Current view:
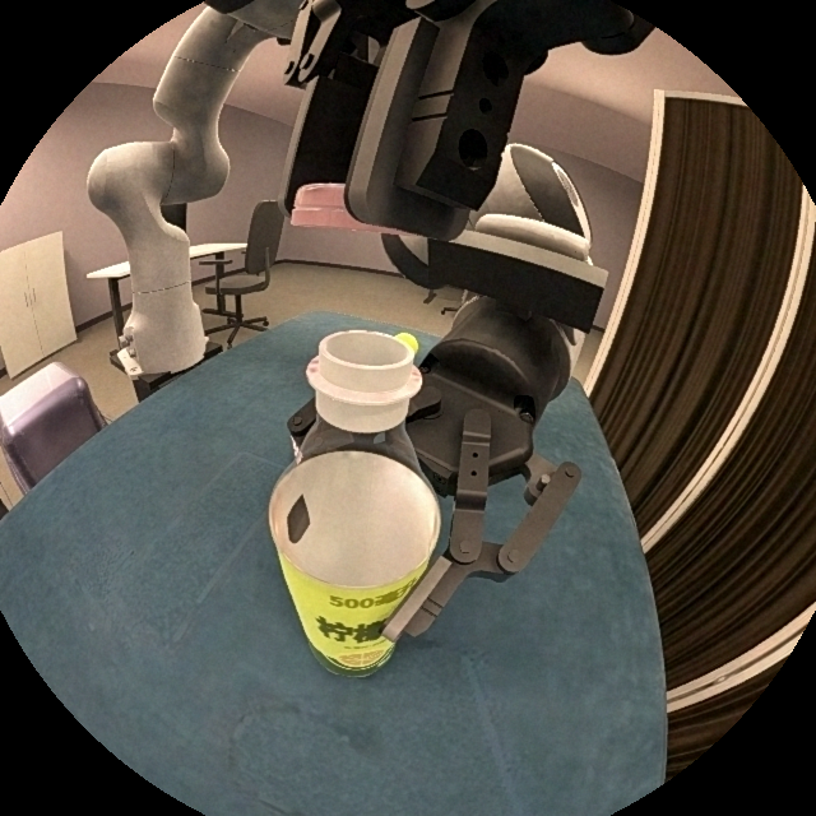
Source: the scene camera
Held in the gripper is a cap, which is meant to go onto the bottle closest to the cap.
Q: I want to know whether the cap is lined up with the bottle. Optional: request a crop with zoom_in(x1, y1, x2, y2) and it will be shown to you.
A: zoom_in(160, 180, 430, 450)
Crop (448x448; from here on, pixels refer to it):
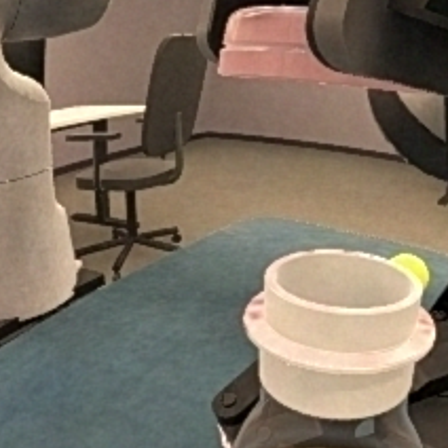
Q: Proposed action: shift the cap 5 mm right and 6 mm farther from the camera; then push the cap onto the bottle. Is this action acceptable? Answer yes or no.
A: Yes. It's already straight, so go ahead.
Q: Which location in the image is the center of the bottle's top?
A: (344, 276)
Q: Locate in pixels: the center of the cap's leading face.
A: (330, 80)
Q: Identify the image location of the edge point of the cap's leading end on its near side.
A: (324, 83)
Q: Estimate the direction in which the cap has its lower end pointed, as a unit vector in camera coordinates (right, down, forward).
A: [-0.16, 0.82, 0.54]
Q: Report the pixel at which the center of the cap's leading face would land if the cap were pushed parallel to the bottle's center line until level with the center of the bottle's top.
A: (310, 289)
